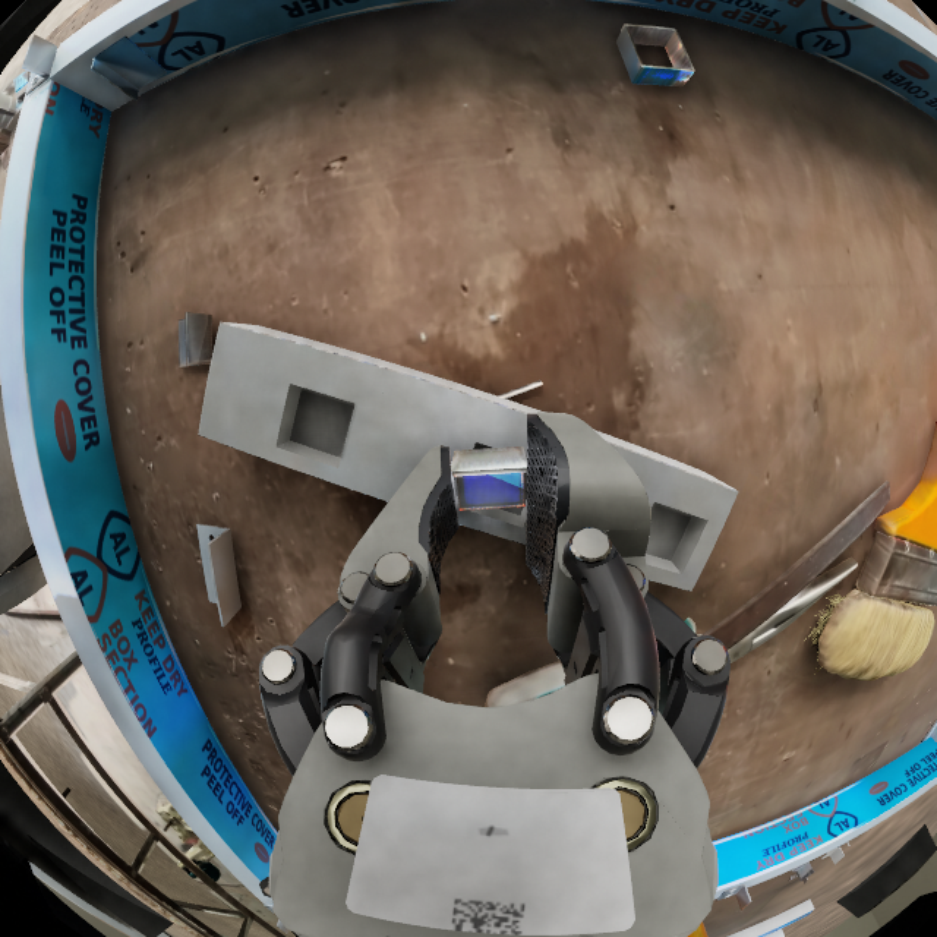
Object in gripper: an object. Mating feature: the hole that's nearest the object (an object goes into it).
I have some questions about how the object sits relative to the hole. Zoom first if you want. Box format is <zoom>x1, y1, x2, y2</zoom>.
<zoom>420, 340, 610, 530</zoom>
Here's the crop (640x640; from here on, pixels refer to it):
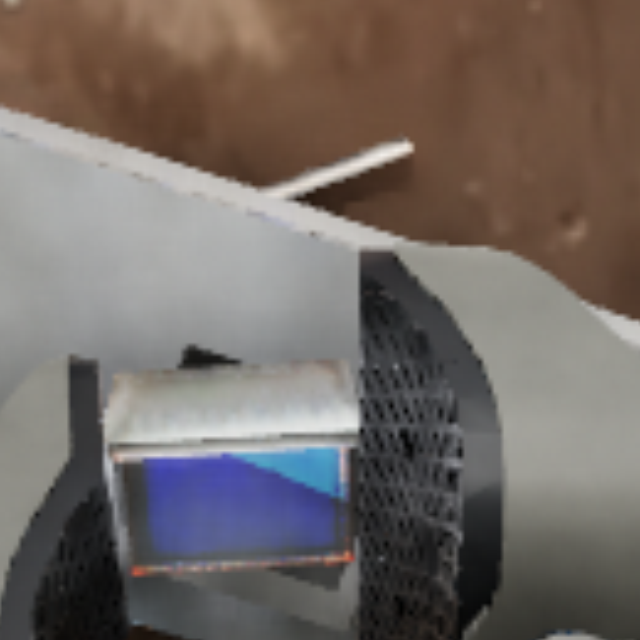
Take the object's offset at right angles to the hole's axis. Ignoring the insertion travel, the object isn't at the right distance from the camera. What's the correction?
Move it farther from the camera.
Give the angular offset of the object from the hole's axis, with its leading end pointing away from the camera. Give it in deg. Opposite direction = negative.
-3.4
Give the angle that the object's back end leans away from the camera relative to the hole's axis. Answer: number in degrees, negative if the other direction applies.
+3.4
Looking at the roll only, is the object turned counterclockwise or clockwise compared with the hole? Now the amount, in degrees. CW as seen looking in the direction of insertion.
Counterclockwise, 22.2 degrees
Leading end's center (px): [237, 467]
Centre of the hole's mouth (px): [269, 492]
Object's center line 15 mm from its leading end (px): [238, 524]
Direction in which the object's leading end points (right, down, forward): [0.04, -0.30, 0.95]
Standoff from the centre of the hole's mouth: 0.2 cm
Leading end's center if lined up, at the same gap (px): [270, 498]
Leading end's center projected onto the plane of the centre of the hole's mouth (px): [236, 461]
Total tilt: 3.5 degrees
